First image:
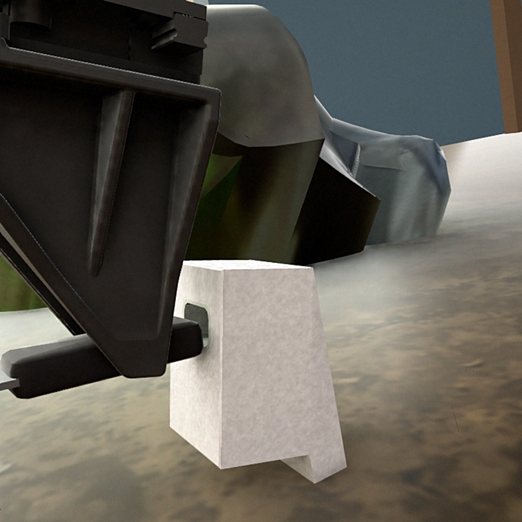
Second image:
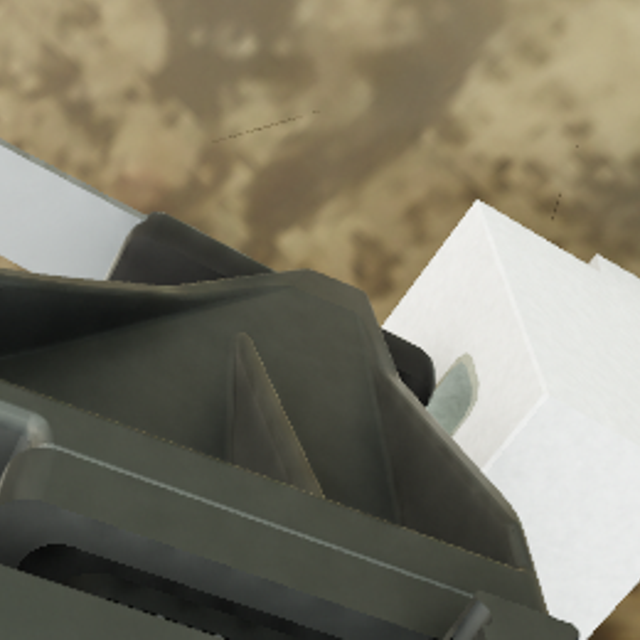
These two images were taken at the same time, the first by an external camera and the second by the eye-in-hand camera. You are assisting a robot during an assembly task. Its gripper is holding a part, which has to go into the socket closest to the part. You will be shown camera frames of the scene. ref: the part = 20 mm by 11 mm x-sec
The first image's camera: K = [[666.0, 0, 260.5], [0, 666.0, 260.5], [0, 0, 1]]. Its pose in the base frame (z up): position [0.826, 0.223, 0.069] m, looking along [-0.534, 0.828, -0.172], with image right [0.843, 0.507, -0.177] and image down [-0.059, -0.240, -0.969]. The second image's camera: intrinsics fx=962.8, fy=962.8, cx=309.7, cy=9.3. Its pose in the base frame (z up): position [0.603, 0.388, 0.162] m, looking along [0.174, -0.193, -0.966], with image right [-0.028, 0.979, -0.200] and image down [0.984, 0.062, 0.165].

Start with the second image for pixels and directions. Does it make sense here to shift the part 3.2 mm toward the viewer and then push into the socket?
Not yet. Tilt the part's back end 9.4° toward the viewer, pivoting on its leading end. Then make that move, and slide it straight in.
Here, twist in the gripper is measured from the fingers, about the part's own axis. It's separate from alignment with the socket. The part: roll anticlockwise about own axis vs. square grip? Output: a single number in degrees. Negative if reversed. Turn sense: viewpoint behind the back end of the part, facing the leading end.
+1.0
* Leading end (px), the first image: [192, 333]
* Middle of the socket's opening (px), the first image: [195, 324]
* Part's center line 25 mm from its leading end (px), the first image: [116, 351]
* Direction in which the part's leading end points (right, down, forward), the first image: [0.84, -0.15, 0.53]
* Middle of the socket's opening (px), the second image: [432, 424]
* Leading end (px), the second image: [415, 416]
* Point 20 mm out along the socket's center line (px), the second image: [328, 367]
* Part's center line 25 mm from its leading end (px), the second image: [281, 345]
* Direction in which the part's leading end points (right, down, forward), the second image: [0.88, 0.47, -0.01]
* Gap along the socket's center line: 1.8 mm
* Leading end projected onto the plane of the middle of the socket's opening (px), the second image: [424, 421]
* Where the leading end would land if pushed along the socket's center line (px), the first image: [197, 333]
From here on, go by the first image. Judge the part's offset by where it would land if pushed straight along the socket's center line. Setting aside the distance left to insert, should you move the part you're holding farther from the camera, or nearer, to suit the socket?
Farther
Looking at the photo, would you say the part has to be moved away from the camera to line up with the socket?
Yes
